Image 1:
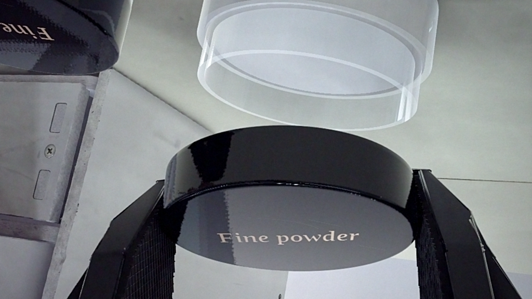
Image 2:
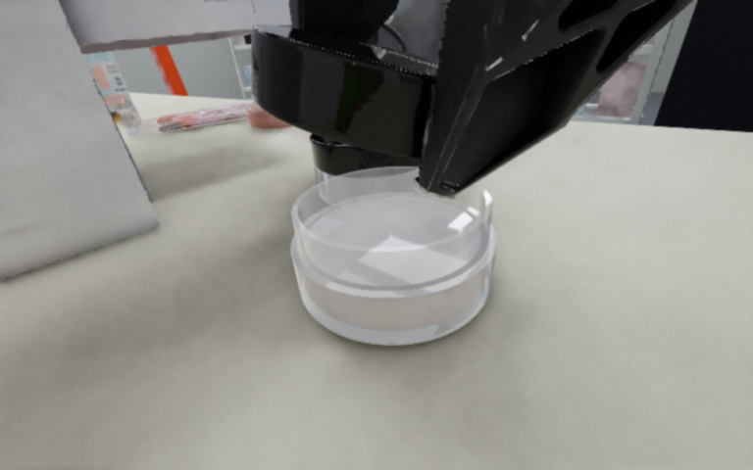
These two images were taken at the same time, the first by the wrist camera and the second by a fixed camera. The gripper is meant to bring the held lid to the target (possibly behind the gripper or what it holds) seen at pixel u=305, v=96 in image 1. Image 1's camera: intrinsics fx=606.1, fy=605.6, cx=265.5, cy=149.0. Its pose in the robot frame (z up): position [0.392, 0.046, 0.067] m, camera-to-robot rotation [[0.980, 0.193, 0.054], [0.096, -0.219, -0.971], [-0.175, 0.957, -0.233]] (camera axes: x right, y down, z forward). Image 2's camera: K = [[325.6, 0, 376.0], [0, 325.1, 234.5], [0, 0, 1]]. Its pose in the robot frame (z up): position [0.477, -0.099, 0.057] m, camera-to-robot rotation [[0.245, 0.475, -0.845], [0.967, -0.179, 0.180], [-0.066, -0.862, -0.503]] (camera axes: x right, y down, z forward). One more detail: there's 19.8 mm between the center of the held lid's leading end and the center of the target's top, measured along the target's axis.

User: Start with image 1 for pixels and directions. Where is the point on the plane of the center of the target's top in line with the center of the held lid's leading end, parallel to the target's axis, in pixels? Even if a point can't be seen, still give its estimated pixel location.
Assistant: [304, 97]

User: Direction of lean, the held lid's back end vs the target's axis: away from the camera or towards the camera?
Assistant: Towards

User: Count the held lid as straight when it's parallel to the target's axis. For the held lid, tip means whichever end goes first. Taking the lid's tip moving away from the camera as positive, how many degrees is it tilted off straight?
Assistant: 14°

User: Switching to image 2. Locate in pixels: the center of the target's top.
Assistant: [390, 198]

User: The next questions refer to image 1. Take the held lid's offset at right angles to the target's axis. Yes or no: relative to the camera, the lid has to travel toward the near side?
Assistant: Yes

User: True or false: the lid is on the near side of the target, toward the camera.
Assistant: False

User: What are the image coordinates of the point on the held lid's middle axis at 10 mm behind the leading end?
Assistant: [287, 229]

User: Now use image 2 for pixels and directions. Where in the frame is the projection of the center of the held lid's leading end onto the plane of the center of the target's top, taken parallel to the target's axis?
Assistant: [385, 198]

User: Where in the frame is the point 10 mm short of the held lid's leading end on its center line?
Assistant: [391, 63]

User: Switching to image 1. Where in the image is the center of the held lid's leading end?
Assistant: [289, 184]

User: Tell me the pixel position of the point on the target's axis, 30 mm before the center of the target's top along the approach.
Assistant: [282, 231]

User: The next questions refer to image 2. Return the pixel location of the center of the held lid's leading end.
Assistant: [381, 114]

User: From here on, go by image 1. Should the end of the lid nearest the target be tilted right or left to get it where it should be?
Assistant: right

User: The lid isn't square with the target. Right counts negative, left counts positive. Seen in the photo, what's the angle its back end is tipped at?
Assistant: -7°

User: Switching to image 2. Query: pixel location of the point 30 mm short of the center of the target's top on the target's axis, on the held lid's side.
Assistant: [383, 60]

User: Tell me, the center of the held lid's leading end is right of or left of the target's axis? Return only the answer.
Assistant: Left

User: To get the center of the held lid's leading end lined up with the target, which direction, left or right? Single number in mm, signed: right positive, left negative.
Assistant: 1.1

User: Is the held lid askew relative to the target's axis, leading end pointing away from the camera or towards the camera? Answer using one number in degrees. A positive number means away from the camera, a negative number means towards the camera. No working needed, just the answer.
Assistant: 2

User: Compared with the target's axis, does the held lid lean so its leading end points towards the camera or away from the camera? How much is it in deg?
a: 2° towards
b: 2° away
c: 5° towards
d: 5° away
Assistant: b
